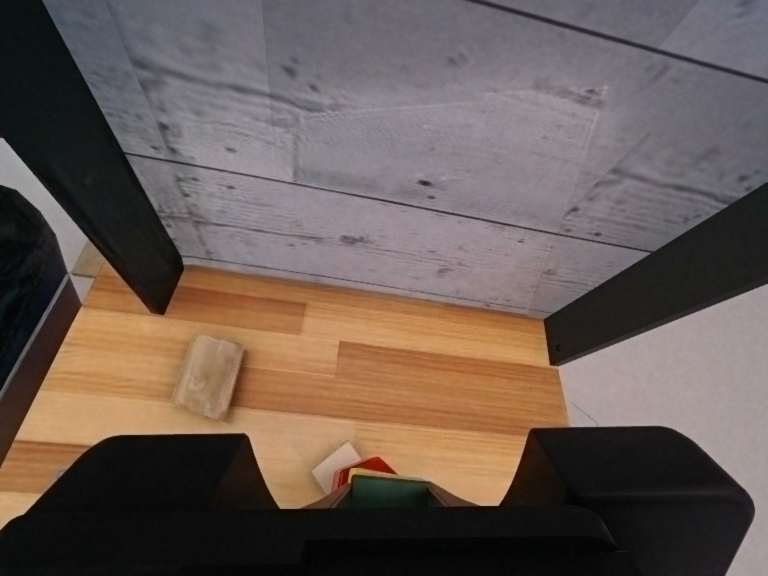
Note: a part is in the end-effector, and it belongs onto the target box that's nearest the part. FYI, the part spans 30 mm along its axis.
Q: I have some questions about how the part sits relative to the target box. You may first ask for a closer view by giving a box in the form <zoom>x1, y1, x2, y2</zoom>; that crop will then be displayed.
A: <zoom>310, 410, 450, 550</zoom>
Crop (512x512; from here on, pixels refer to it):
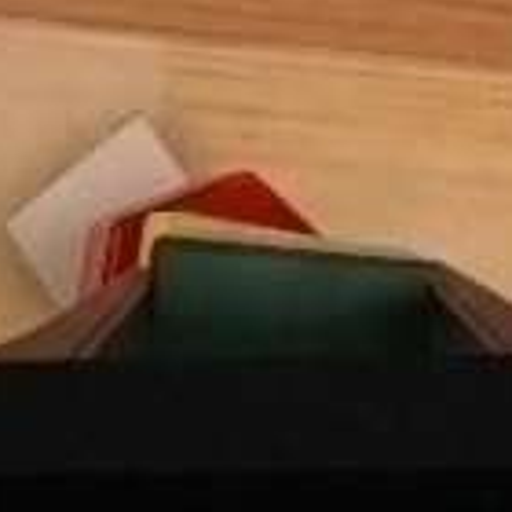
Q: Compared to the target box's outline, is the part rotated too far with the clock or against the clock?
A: against
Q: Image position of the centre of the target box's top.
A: [265, 363]
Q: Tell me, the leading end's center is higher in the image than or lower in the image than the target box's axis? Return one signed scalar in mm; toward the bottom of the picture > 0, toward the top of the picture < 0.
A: 0.2
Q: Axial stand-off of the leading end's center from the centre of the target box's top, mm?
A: Hard to tell from nearly end-on: probably 0 to 18 mm. A look from the side would settle it.
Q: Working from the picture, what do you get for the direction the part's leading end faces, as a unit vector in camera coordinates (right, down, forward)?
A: [0.00, 0.42, 0.91]
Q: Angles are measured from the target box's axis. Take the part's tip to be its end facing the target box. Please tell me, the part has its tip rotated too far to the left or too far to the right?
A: Too far to the right.
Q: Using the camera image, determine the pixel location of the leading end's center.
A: [283, 375]
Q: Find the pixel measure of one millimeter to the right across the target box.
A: 8.0
